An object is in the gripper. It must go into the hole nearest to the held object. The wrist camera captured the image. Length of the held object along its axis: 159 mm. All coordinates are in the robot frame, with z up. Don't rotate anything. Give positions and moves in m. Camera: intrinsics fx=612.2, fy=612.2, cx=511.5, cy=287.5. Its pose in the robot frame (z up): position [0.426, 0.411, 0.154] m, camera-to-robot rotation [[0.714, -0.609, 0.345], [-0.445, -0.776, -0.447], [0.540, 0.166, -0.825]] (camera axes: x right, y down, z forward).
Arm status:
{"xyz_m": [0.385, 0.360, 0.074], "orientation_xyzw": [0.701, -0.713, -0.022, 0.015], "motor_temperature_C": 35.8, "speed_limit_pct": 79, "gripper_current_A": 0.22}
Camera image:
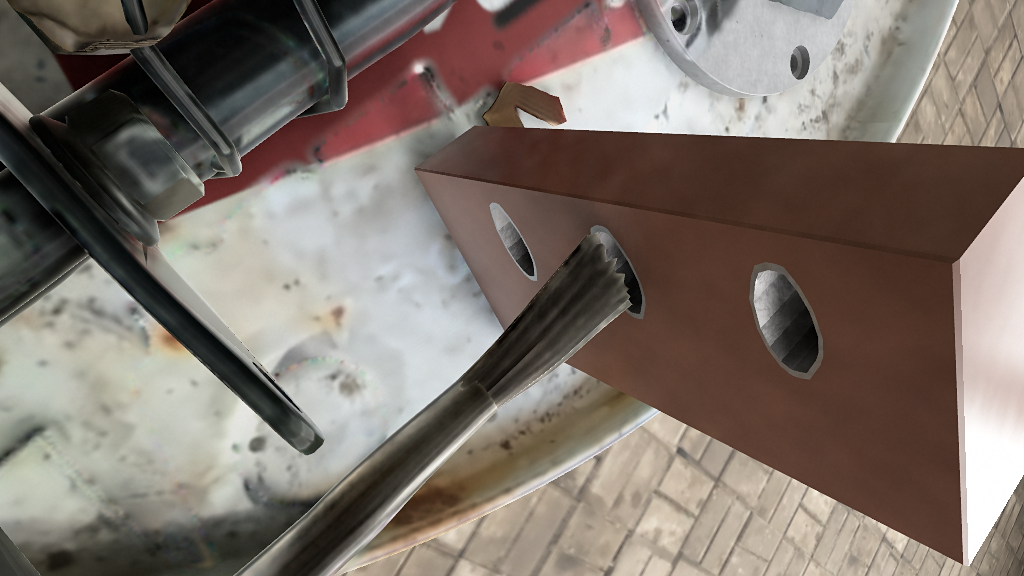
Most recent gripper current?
0.22 A

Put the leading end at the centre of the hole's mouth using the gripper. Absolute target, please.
[0.387, 0.357, 0.072]
